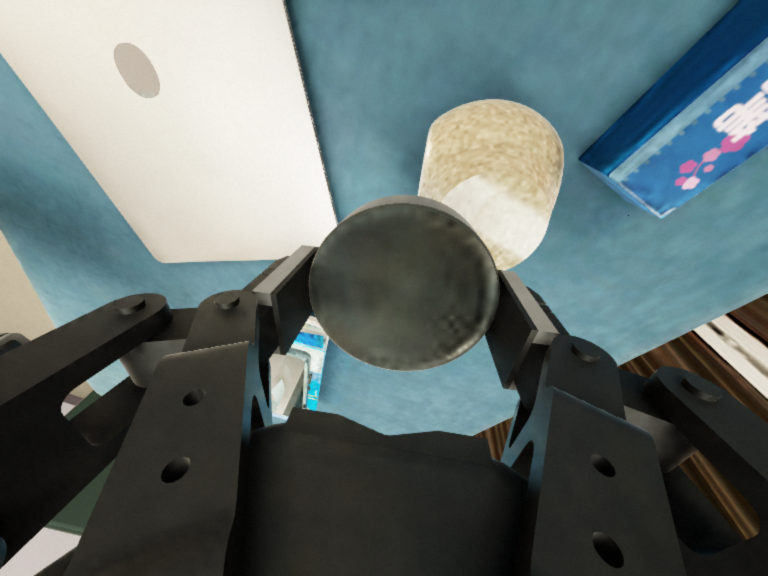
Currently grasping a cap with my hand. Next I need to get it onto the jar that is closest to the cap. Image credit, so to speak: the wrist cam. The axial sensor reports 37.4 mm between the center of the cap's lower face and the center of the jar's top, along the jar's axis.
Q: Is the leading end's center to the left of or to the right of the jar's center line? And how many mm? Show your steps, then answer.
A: Leading end at [402, 279], jar at [486, 229]
Gap along the axis ≈ 37.4 mm
Pushed straight on, it lands at [408, 237]
Its miss has a component of 78.4 px to the left
Scale that way ≈ 2.05 px/mm
Offset = 78.4 / 2.05 = 38.2 mm
So: Left, 38.2 mm
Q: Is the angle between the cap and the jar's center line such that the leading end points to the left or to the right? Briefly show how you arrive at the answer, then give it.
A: Leading end at [402, 279]
10 mm back along its center line: [401, 290]
If it were straight, that would be at [400, 294]
The difference has a component of 1.9 px to the right
At about 2.62 px/mm, that's 1.9 / 2.62 = 0.7 mm
Its back end leans asin(0.7 / 10) = 4° that way, so its leading end points to the left
So: Left
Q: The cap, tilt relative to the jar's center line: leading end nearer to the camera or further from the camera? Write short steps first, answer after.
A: If it were straight, the cap would be seen about 36° from end-on
It's seen about 26° from end-on
Its back end leans 36 - 26 = 10° nearer to the camera, so its leading end points further from the camera
So: Further
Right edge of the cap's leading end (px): [486, 266]
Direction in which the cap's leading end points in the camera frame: [0.11, -0.47, 0.88]
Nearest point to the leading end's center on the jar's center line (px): [503, 273]
